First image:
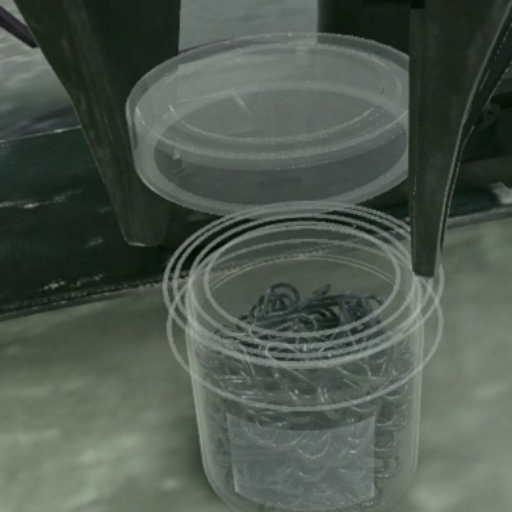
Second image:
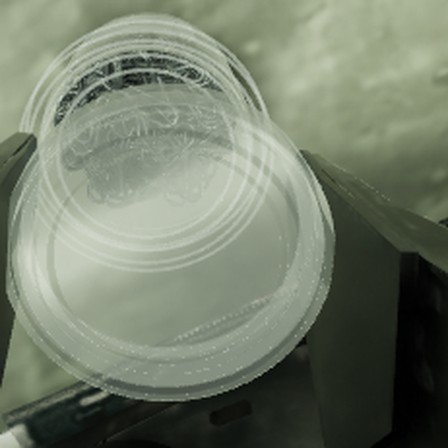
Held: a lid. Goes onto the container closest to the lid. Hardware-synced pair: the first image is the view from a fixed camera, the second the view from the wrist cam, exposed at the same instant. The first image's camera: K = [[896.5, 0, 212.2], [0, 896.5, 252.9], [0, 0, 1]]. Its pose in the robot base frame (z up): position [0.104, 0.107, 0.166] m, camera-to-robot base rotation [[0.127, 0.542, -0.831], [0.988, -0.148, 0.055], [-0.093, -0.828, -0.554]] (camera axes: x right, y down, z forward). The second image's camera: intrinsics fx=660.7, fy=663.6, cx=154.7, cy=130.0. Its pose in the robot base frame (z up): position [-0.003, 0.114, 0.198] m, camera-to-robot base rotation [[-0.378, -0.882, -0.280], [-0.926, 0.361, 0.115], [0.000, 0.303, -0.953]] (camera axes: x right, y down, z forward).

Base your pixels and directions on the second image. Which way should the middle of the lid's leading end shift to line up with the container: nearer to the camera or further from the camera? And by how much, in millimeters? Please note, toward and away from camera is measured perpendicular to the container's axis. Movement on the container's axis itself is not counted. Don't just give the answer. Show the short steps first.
The second image: leading end at (166, 232), container at (145, 158)
The first image: leading end at (278, 142), container at (300, 271)
Let g be the gap along the axis, d the offset away from the second image's camera, and s the offset to the right in the second image
s ≈ 4.3 mm
In the second image it looks 14.0 mm out along the axis: 0.34 g + 0.94 d - 0.04 s = 14.0
In the first image it looks 26.1 mm out along the axis: 0.82 g + 0.56 d + 0.12 s = 26.1
Solving: g = 27.8 mm, d = 5.0 mm
Answer: 5.0 mm nearer

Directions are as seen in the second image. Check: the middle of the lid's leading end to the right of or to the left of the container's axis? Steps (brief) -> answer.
Leading end at (166, 232), container at (145, 158)
Gap along the axis ≈ 27.9 mm
Pushed straight on, it lands at (164, 177)
Its miss has a component of 18.5 px to the right
Scale that way ≈ 4.33 px/mm
Offset = 18.5 / 4.33 = 4.3 mm
Answer: right
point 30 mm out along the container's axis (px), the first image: (294, 145)
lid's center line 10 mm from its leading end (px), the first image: (275, 96)
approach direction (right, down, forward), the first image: [0.09, 0.83, 0.55]
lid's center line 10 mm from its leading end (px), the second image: (167, 257)
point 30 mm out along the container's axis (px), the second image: (143, 213)
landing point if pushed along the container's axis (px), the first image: (285, 256)
